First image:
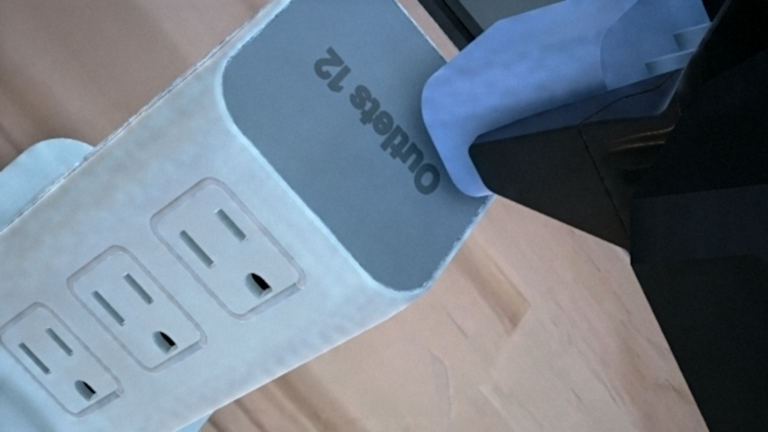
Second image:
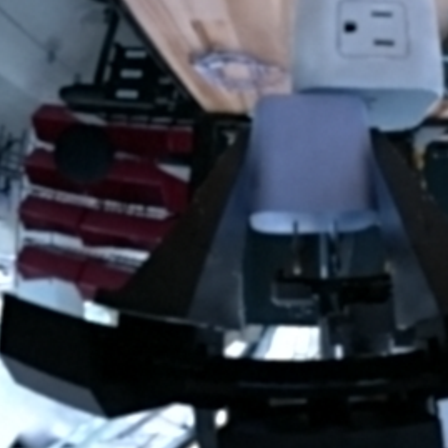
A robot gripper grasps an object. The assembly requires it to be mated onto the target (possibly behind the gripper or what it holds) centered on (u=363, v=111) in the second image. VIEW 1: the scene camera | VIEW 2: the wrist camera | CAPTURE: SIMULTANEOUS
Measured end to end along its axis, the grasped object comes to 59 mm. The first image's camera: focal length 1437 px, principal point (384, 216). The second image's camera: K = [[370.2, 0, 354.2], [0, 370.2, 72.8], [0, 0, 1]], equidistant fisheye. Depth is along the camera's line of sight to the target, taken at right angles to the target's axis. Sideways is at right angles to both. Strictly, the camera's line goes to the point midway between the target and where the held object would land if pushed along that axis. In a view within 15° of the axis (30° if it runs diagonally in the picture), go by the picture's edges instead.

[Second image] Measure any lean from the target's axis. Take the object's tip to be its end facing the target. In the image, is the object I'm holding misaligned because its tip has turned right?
No
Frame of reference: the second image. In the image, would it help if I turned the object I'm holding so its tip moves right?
Yes
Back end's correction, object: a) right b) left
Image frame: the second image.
b
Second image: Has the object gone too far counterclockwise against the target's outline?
No
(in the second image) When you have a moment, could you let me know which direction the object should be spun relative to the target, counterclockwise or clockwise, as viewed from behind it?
Counterclockwise
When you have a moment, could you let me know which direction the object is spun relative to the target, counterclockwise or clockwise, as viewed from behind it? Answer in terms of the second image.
Clockwise
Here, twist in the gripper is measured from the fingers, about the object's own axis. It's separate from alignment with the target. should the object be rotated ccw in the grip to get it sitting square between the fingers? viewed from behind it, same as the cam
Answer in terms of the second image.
yes
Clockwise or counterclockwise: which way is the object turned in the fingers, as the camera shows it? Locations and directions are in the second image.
clockwise
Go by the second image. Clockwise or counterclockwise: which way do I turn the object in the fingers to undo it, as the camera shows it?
counterclockwise
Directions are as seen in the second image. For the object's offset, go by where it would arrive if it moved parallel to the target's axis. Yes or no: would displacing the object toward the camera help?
No
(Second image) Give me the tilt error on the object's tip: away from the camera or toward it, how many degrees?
Away from the camera, 13.9°
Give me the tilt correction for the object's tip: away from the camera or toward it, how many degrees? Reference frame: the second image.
Toward the camera, 13.9°
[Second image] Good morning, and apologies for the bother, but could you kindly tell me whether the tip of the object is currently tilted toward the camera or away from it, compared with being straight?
Away
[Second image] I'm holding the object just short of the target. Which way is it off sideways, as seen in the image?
Left.
